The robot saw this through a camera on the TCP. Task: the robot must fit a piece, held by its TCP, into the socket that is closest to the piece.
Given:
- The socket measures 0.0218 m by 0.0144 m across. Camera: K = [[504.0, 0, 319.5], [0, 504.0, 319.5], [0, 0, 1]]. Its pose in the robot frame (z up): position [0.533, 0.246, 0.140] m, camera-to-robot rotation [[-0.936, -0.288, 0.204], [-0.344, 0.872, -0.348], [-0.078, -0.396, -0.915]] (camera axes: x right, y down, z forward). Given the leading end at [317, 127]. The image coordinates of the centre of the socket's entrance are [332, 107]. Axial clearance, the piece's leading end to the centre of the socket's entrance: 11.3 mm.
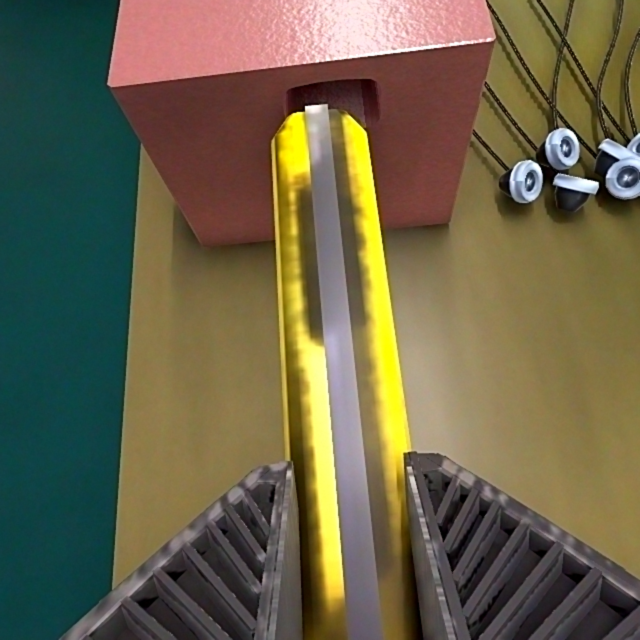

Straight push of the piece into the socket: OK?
No. Twist the piece 2.8° counterclockwise, as seen from its tail end. Move the piece 3.5 mm right and 5.9 mm away from the camera. Then slide it straight in.
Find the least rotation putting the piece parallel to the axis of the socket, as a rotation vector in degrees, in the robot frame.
[1, 0, -1]
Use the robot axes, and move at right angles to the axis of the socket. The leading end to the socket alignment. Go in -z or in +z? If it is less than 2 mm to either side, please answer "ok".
-z
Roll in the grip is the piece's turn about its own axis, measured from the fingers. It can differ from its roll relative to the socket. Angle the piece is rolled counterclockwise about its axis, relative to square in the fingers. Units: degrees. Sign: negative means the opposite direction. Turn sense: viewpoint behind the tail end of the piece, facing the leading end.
-1.5
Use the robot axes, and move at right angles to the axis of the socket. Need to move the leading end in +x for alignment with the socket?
No
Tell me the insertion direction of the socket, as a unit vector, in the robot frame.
[0.39, -0.92, 0.00]
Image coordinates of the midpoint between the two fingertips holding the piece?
[354, 529]
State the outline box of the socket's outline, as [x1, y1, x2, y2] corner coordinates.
[282, 78, 381, 134]
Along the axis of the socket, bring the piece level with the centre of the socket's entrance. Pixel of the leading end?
[314, 87]
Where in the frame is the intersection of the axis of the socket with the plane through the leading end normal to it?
[335, 146]
